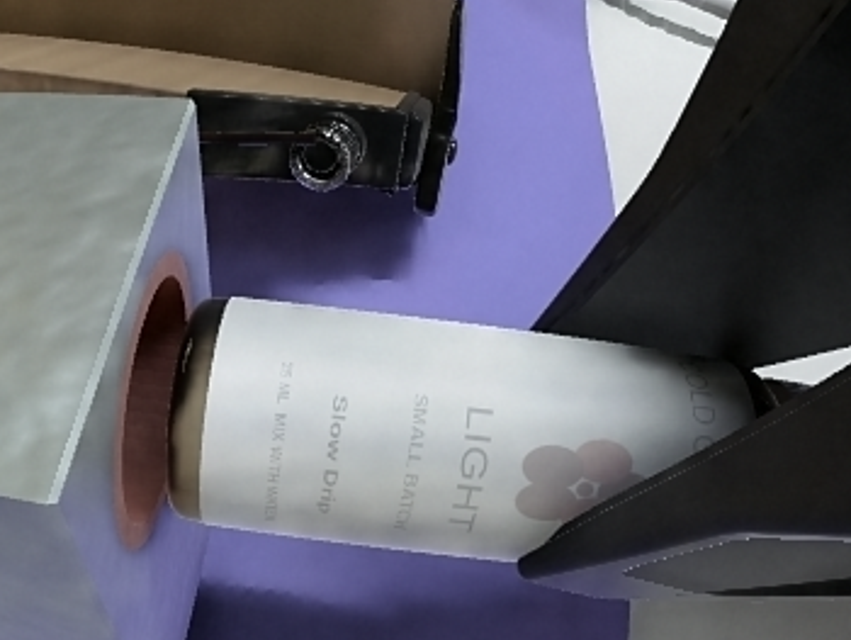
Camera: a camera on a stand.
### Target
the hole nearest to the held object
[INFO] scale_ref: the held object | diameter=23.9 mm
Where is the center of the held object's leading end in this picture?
(185, 406)
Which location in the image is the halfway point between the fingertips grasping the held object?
(558, 462)
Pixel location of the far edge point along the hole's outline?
(181, 404)
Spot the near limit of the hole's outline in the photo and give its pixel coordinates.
(127, 396)
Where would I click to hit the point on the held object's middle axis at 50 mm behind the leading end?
(643, 460)
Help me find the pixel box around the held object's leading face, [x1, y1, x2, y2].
[160, 296, 206, 515]
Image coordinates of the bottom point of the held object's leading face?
(172, 515)
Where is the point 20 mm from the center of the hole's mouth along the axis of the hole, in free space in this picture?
(359, 429)
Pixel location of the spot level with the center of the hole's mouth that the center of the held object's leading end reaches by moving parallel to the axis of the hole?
(168, 404)
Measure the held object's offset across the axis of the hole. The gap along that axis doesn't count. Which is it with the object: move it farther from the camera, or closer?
Move it closer to the camera, 5 mm.
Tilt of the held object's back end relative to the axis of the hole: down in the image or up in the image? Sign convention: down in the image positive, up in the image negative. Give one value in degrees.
-1
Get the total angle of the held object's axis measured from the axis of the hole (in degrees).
1 deg
